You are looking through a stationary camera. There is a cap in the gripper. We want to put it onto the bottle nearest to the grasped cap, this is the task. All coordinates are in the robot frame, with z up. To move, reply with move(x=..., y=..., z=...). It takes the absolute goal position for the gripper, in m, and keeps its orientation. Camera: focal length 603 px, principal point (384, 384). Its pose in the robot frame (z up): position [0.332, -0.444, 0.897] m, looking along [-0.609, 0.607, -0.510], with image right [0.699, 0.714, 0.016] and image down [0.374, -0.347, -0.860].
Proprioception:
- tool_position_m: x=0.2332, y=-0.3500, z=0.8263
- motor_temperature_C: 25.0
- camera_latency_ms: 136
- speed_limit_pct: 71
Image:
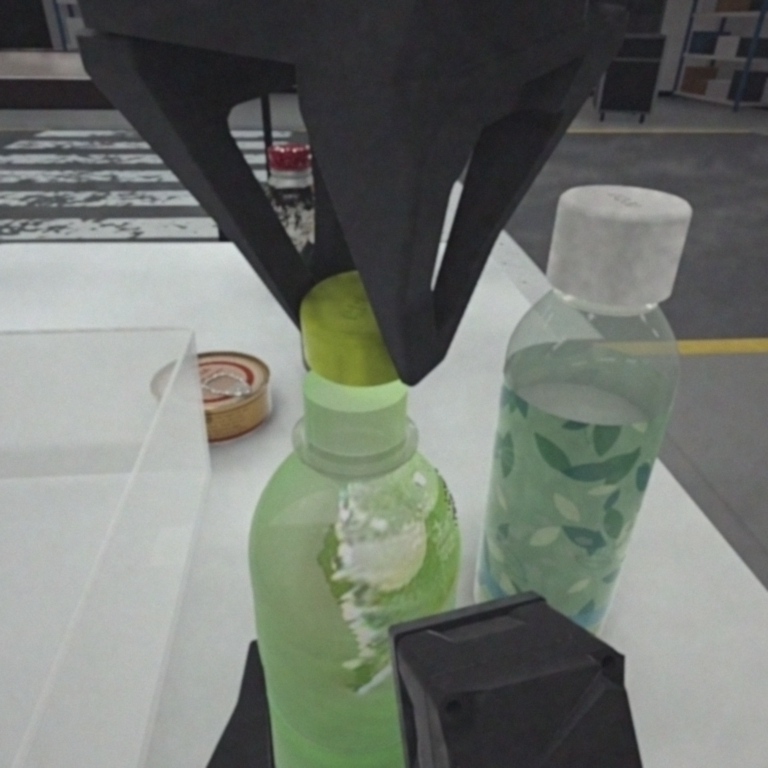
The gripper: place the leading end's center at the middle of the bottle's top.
move(x=0.2374, y=-0.3572, z=0.8207)
